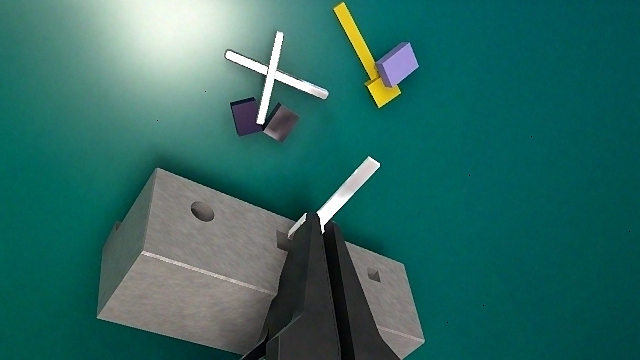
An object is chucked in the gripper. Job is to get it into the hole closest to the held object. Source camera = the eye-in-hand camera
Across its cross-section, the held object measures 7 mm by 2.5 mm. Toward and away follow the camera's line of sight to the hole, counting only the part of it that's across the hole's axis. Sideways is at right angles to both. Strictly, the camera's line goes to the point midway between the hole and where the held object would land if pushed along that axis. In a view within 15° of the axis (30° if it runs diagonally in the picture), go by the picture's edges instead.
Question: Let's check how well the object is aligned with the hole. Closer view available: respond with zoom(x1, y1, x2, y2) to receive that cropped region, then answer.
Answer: zoom(260, 160, 390, 290)
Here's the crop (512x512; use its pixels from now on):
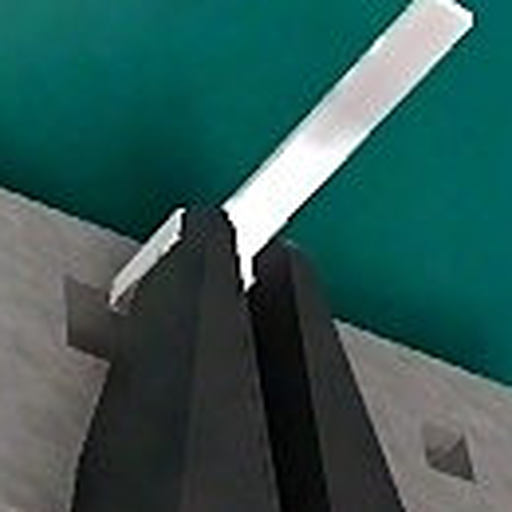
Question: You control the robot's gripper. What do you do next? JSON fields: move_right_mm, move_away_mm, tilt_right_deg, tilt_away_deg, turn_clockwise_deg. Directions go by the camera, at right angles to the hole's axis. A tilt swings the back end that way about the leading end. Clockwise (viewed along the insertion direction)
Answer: {"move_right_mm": -0.3, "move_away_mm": -0.3, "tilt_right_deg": -1, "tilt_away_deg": 0, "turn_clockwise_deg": -12}
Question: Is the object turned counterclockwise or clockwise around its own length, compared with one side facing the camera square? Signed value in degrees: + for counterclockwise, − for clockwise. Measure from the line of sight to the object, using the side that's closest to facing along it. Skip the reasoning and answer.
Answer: 22
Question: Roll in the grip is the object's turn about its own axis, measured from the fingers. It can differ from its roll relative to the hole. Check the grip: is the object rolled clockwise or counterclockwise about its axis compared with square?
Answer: Clockwise
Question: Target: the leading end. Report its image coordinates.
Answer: (160, 320)
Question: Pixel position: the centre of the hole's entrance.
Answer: (137, 336)
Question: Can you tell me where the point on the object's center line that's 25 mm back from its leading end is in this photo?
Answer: (416, 49)
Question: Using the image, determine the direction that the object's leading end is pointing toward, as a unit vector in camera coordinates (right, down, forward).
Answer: [-0.57, 0.64, 0.51]
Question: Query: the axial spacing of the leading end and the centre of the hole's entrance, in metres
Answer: 0.0018 m
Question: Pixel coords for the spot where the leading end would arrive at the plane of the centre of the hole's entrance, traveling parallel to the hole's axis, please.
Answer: (143, 338)
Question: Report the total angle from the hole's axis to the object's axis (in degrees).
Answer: 1°
